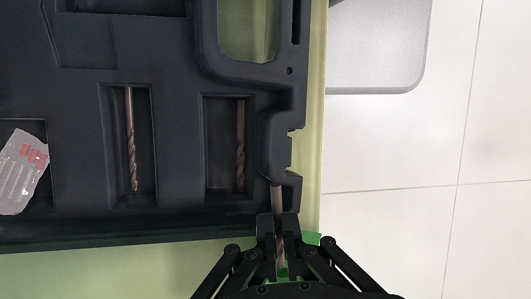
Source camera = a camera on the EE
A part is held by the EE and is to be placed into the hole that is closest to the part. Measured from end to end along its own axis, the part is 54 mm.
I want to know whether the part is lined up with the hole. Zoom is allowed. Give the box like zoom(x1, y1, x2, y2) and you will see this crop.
zoom(230, 199, 330, 299)
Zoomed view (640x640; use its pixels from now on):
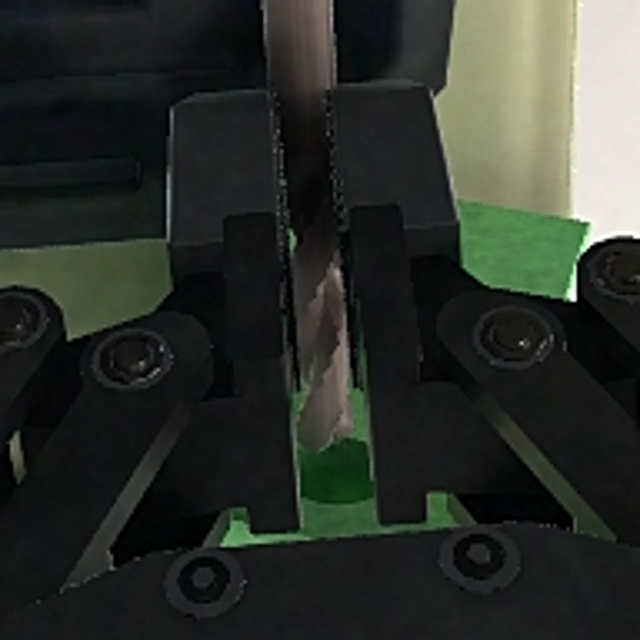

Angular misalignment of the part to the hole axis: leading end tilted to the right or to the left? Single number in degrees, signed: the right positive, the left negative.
5

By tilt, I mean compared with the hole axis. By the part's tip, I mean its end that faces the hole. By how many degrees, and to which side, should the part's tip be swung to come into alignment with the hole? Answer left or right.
5 degrees, left

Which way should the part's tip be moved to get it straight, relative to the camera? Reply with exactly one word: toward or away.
toward

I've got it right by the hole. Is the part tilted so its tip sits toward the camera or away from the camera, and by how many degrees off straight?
Tip away from the camera, 9°

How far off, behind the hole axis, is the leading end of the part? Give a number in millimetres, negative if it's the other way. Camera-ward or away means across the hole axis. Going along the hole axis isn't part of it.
-0.3

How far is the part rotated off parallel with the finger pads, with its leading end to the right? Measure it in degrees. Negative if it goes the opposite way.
0

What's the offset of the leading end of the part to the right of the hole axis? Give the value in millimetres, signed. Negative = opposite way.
-0.7
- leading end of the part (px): [326, 445]
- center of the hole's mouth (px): [333, 469]
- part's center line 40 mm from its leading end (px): [300, 57]
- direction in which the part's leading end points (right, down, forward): [0.07, 0.93, 0.36]
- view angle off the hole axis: 57°
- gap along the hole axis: 2.5 mm
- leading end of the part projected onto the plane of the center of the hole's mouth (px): [325, 470]
